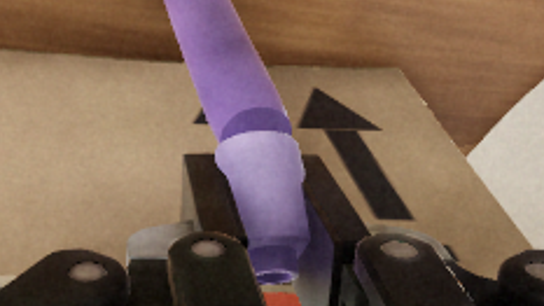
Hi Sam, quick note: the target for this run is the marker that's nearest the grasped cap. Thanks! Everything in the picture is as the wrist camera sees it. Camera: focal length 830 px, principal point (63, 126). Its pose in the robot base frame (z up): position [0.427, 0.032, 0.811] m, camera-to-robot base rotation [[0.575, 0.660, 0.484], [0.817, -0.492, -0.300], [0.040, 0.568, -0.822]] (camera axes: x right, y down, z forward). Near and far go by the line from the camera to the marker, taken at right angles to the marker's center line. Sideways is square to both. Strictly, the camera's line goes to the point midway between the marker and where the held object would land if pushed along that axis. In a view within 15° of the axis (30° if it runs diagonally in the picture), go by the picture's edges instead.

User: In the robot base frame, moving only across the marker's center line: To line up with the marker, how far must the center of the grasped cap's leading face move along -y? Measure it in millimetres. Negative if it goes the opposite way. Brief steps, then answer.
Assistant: Move right ≈ 0.8 mm, along [0.19, 0.98, 0.00]
Move farther from the camera ≈ 9.6 mm, along [0.98, -0.19, 0.00]
y: 0.8 × 0.98 + 9.6 × -0.19 = -1.0 mm
So: 1.0
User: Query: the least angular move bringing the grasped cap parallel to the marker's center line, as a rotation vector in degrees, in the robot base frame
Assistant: [-18, -22, 0]
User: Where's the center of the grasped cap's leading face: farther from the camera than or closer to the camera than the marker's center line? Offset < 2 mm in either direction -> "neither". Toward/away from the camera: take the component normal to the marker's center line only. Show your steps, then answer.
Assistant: Leading end at (256, 147), marker at (256, 136)
Gap along the axis ≈ 15.3 mm
Pushed straight on, it lands at (239, 104)
Its miss has a component of 36.2 px closer to the camera
Scale that way ≈ 3.77 px/mm
Offset = 36.2 / 3.77 = 9.6 mm
So: closer
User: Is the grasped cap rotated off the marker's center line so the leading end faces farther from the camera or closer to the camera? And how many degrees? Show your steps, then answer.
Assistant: If it were straight, the grasped cap would be seen about 39° from end-on
It's seen about 65° from end-on
Its back end leans 65 - 39 = 26° farther from the camera, so its leading end points closer to the camera
So: closer, 26°
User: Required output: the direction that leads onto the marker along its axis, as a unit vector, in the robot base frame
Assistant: [0.00, 0.00, -1.00]
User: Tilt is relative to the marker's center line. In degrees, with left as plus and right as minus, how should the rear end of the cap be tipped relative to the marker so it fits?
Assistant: -13°
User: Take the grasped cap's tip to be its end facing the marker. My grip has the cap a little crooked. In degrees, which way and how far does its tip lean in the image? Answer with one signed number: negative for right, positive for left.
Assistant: -13°
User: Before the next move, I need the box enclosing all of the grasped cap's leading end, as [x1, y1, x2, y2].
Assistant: [214, 129, 298, 164]
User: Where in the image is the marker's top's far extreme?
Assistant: (266, 163)
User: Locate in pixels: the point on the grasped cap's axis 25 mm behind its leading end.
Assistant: (270, 272)
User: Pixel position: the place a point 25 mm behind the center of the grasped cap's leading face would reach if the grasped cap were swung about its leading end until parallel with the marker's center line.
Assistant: (290, 234)
